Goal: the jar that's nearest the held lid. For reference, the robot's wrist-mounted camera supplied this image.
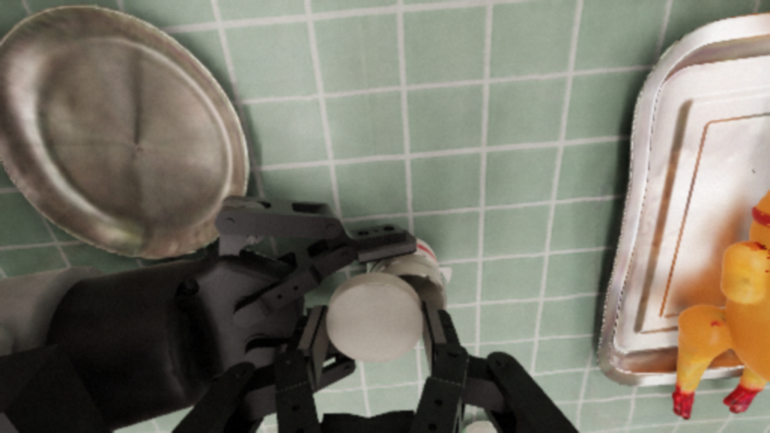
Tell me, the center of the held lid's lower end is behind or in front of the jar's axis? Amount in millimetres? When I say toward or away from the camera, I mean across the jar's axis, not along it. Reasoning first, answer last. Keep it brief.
Leading end at (375,312), jar at (407,305)
Gap along the axis ≈ 1.8 mm
Pushed straight on, it lands at (375,310)
Its miss has a component of 2.4 px away from the viewer
Scale that way ≈ 1.41 px/mm
Offset = 2.4 / 1.41 = 1.7 mm
So: behind, 1.7 mm
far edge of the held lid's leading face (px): (378,348)
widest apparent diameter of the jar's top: 80 px
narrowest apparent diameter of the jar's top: 65 px
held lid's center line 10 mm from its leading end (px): (374,324)
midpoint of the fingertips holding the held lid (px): (374,321)
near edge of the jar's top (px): (406,271)
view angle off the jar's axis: 39°
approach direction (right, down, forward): [-0.02, -0.38, 0.92]
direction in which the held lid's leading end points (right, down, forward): [-0.01, -0.36, 0.93]
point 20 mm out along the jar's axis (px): (410,330)
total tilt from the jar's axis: 2°
